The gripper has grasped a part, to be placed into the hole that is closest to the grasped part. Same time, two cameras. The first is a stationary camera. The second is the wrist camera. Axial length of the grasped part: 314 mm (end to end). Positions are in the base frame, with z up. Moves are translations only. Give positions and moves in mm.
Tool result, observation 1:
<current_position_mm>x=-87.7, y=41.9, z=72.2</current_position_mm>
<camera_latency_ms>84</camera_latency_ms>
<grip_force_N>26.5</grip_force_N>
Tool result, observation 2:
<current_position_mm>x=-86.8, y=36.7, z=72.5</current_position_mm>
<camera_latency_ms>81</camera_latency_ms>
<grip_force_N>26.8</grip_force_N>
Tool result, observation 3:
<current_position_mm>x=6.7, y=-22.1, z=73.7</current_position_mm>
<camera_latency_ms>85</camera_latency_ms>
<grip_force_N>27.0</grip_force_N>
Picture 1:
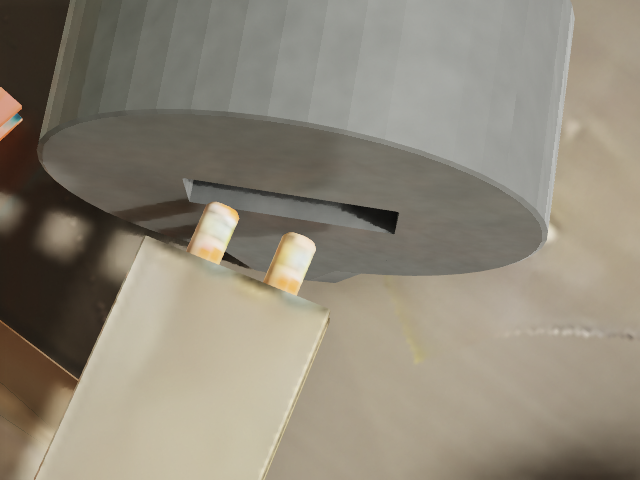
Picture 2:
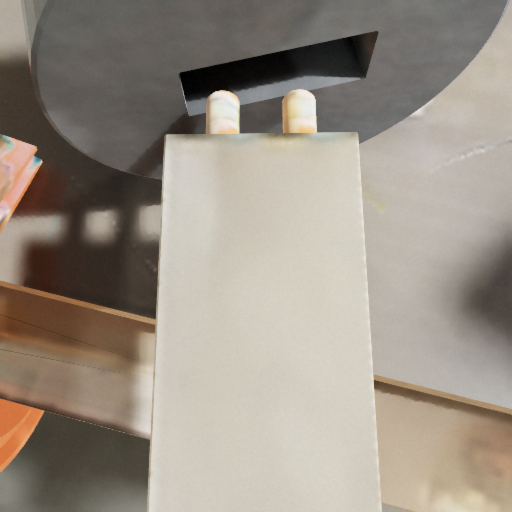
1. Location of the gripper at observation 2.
x=-86.8, y=36.7, z=72.5
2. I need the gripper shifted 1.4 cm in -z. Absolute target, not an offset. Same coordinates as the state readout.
x=6.7, y=-22.1, z=59.7
